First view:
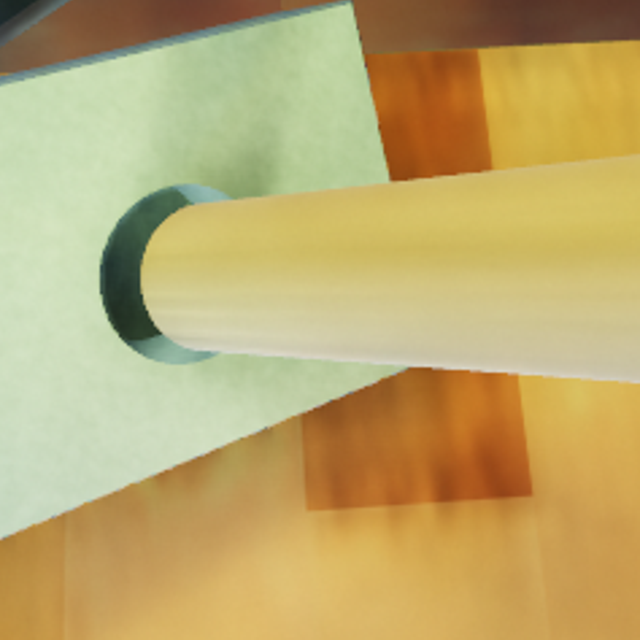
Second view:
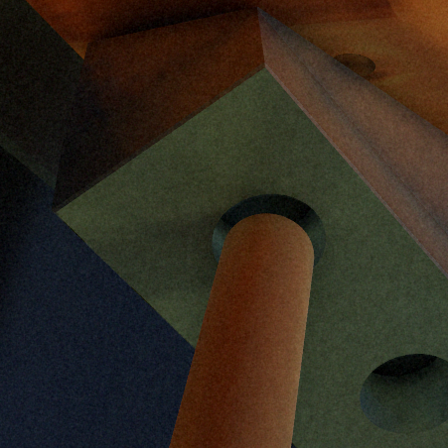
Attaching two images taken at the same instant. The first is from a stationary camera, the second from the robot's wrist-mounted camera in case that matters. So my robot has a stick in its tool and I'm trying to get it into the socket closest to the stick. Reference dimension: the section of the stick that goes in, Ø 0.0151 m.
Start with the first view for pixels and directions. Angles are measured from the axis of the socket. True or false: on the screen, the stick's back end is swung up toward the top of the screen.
True
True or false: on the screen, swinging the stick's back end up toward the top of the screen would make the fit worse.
True
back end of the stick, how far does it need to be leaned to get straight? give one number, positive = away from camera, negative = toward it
-7°
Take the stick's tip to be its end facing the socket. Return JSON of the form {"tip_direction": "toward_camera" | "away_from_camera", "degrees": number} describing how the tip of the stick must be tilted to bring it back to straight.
{"tip_direction": "away_from_camera", "degrees": 7}
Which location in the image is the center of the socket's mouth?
[186, 274]
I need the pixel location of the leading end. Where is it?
[203, 276]
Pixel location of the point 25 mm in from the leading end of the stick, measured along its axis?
[358, 276]
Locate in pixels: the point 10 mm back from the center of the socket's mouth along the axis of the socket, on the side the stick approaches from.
[224, 286]
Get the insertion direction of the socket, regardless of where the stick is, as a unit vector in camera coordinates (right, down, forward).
[-0.49, -0.03, 0.87]
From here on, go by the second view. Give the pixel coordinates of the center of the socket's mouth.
[268, 241]
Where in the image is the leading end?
[268, 252]
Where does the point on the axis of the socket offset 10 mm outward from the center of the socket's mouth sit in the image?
[273, 278]
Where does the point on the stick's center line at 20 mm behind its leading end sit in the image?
[256, 320]
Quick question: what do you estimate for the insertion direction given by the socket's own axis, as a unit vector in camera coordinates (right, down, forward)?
[-0.04, -0.46, 0.89]
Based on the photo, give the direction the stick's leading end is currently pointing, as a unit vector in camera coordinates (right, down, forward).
[0.12, -0.36, 0.93]
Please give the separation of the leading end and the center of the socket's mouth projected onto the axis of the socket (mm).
3.6
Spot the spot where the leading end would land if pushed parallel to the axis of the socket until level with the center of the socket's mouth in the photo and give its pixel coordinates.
[267, 240]
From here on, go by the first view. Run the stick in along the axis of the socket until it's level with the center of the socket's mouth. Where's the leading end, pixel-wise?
[190, 272]
